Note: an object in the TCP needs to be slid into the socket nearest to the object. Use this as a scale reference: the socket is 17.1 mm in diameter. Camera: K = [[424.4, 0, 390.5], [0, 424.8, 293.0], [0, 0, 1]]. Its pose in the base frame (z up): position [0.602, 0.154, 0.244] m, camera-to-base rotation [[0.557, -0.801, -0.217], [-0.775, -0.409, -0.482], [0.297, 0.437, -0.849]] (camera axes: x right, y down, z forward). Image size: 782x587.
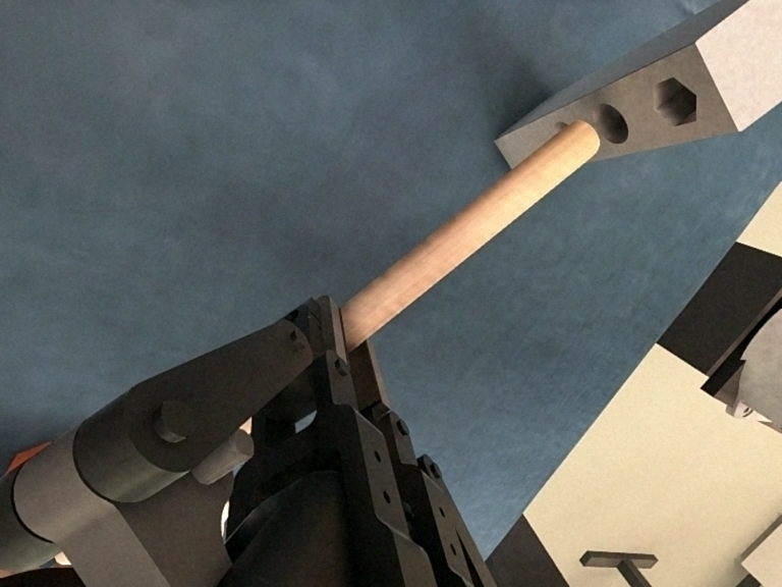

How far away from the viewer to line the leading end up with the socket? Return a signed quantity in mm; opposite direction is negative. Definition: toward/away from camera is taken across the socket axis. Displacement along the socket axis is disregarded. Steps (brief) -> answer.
Leading end at (586,135), socket at (610,124)
Gap along the axis ≈ 10.9 mm
Pushed straight in, it lands at (610,116)
Its miss has a component of 4.9 px toward the viewer
Scale that way ≈ 1.69 px/mm
Offset = 4.9 / 1.69 = 2.9 mm
Answer: 2.9

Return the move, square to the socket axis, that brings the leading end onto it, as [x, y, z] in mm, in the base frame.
[-1.2, -3.1, -1.4]

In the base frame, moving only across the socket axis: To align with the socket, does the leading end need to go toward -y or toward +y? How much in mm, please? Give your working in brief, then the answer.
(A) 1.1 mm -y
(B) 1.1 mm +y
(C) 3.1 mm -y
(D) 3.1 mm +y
Move toward the bottom of the picture ≈ 2.1 mm, along [-0.30, -0.80, 0.52]
Move away from the viewer ≈ 2.9 mm, along [-0.18, -0.48, -0.86]
y: 2.1 × -0.8 + 2.9 × -0.48 = -3.1 mm
Answer: C

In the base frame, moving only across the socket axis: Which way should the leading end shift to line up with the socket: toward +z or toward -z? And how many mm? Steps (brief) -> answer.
Move toward the bottom of the picture ≈ 2.1 mm, along [-0.30, -0.80, 0.52]
Move away from the viewer ≈ 2.9 mm, along [-0.18, -0.48, -0.86]
z: 2.1 × 0.52 + 2.9 × -0.86 = -1.4 mm
Answer: 1.4 mm -z

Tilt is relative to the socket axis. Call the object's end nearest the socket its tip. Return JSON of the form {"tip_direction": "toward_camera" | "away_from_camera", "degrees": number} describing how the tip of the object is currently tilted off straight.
{"tip_direction": "away_from_camera", "degrees": 3}

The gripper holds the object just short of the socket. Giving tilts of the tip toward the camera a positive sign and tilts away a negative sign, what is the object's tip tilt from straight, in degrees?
-3°

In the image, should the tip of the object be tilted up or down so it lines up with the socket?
down

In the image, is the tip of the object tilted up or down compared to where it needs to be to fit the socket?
up

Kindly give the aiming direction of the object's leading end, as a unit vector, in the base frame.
[0.93, -0.36, -0.07]

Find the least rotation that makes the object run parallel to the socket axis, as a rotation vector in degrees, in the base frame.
[-1, -4, 0]
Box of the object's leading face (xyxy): [572, 118, 601, 151]
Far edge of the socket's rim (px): (599,132)
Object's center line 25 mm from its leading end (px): (534,177)
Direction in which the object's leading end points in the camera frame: [0.78, -0.63, 0.03]
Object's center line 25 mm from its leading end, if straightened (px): (531,176)
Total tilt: 4 deg
